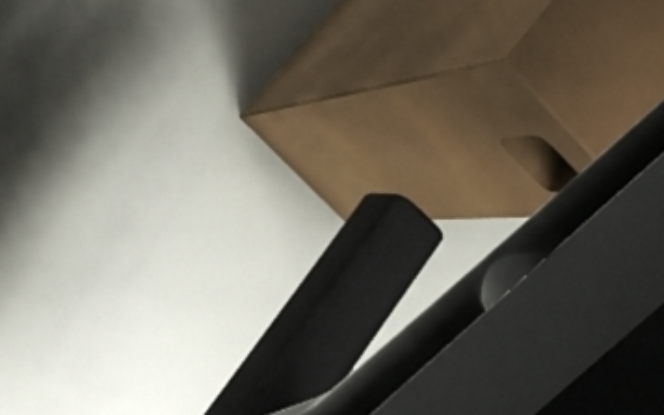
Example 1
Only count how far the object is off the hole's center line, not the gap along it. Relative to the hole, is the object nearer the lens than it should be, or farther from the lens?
Farther
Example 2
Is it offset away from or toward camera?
Away
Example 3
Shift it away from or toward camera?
Toward
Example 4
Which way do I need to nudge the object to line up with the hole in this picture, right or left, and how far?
Right, 9.5 mm
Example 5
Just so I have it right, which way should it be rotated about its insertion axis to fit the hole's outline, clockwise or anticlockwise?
Anticlockwise
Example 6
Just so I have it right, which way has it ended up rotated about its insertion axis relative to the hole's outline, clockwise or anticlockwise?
Clockwise
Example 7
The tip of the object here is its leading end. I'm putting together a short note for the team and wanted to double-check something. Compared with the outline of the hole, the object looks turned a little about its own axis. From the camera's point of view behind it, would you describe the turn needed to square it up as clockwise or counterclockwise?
Counterclockwise
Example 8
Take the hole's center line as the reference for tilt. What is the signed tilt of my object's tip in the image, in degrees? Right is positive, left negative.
-3°
